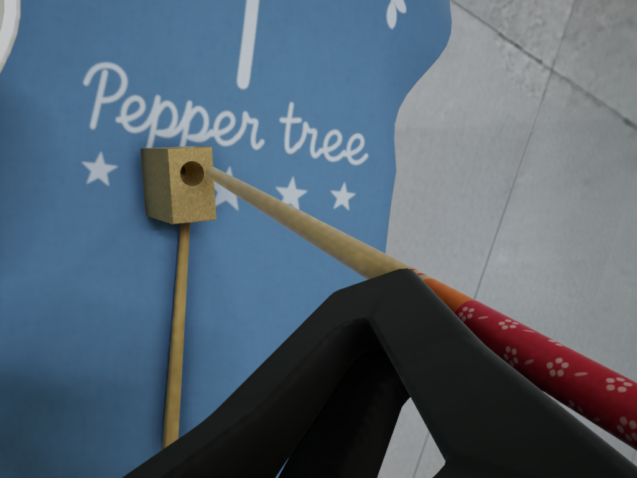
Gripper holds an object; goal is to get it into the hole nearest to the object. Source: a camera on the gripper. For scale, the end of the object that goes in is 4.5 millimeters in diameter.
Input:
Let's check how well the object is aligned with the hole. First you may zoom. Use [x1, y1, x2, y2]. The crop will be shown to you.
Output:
[150, 120, 250, 220]
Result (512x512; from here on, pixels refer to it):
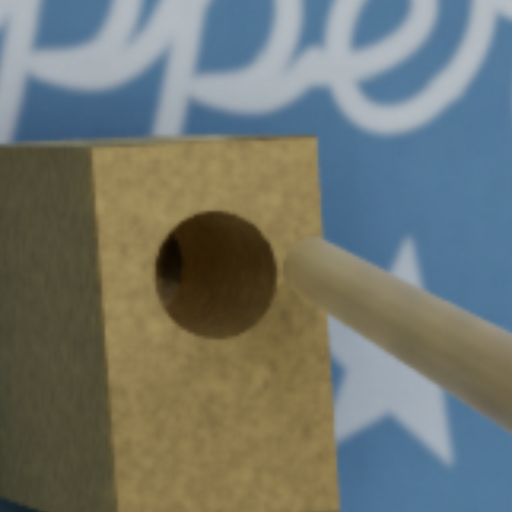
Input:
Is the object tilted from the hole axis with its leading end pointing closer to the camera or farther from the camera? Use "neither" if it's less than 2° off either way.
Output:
Farther
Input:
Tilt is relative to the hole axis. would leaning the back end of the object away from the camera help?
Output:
yes
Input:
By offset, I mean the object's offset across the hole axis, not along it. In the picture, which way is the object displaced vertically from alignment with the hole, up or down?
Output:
Up
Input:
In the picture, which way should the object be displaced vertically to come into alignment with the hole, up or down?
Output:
Down
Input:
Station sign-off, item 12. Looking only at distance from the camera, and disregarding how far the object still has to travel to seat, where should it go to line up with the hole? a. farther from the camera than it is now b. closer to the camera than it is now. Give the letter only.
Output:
b
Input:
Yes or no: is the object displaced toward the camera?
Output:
No
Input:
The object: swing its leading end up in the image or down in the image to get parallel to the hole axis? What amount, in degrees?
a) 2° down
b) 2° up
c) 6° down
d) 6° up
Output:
c
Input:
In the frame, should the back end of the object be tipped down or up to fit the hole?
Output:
up
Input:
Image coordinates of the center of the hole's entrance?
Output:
(216, 275)
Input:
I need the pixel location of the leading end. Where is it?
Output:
(310, 266)
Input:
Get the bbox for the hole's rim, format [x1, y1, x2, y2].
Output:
[154, 211, 276, 338]
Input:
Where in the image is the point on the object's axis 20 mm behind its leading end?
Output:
(381, 307)
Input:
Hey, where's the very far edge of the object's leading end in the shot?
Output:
(340, 270)
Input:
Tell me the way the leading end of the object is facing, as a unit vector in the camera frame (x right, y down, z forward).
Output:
[-0.37, -0.22, 0.90]
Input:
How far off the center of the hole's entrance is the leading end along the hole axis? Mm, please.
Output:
13.2 mm
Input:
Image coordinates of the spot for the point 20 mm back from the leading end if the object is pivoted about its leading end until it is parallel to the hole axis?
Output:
(416, 276)
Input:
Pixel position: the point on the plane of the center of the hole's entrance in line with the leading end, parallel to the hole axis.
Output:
(249, 261)
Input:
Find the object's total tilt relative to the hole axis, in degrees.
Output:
9
